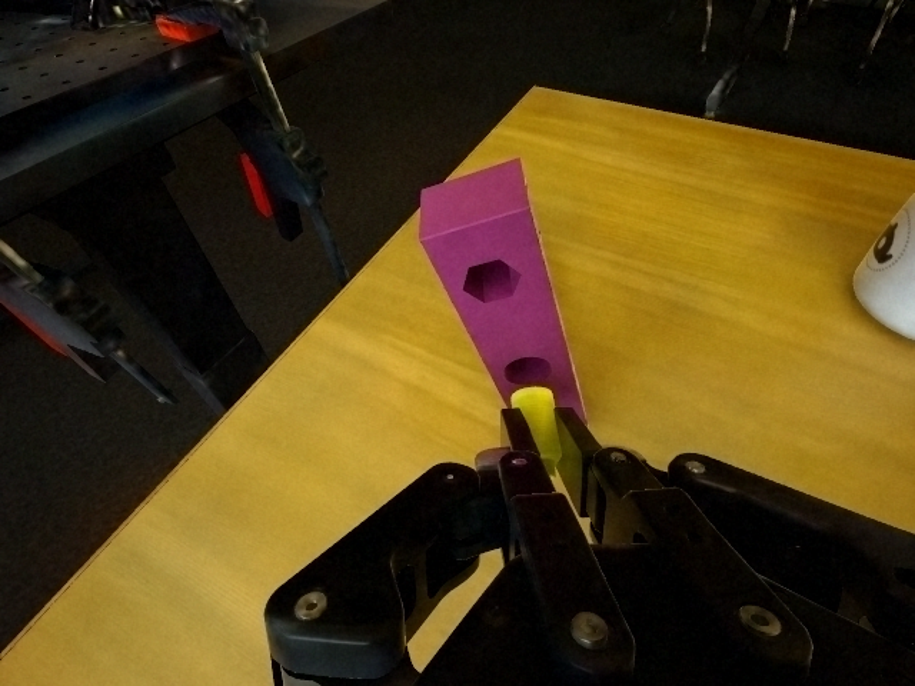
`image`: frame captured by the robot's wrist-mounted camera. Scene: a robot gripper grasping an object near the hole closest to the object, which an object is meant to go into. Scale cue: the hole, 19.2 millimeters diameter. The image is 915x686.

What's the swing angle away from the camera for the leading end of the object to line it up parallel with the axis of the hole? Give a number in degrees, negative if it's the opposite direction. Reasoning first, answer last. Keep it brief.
If it were straight, the object would be seen about 59° from end-on
It's seen about 65° from end-on
Its rear end leans 65 - 59 = 6° further from the camera, so its leading end points nearer to the camera
Answer: 6

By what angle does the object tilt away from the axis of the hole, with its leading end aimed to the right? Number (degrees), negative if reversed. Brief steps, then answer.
Leading end at (531, 395)
20 mm back along its center line: (538, 445)
If it were straight, that would be at (538, 443)
The difference has a component of 0.5 px to the left
At about 2.8 px/mm, that's 0.5 / 2.8 = 0.2 mm
Its rear end leans asin(0.2 / 20) = 1° that way, so its leading end points to the right
Answer: 1
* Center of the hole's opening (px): (527, 371)
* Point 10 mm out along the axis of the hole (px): (530, 392)
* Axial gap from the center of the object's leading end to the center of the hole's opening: 10.4 mm
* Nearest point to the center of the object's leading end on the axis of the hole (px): (530, 393)
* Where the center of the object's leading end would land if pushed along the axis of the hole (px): (528, 373)
